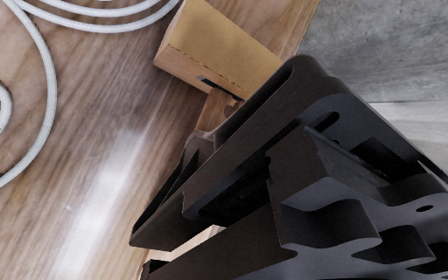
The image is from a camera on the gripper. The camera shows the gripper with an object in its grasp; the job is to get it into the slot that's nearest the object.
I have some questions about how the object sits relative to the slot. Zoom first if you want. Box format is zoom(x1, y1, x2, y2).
zoom(160, 20, 300, 160)
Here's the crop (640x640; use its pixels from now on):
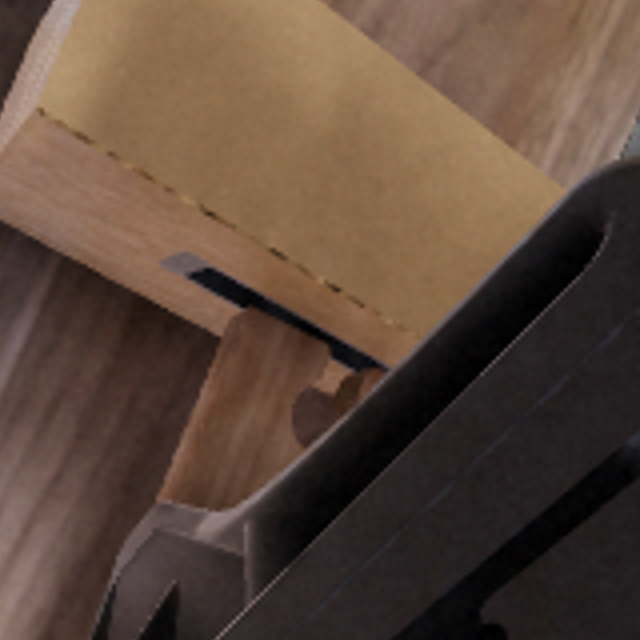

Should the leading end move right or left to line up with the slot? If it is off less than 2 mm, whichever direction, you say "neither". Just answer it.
left

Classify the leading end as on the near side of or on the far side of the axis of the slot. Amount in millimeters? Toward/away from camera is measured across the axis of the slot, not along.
Hard to tell from this view: probably between 2.0 mm to the near side and 10.0 mm to the far side. I'd look again from closer, or from another side.

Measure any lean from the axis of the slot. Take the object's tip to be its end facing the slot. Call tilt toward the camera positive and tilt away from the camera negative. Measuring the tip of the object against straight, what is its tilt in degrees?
-2°

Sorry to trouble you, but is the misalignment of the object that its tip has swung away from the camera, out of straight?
Yes

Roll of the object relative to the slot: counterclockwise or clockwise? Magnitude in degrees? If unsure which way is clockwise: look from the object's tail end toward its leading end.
counterclockwise, 8°
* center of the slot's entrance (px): x=295, y=326
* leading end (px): x=339, y=359
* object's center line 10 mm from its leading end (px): x=318, y=412
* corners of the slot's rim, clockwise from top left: x=183, y=275, x=210, y=266, x=402, y=376, x=366, y=377
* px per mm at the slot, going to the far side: 1.5
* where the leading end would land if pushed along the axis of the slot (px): x=344, y=348
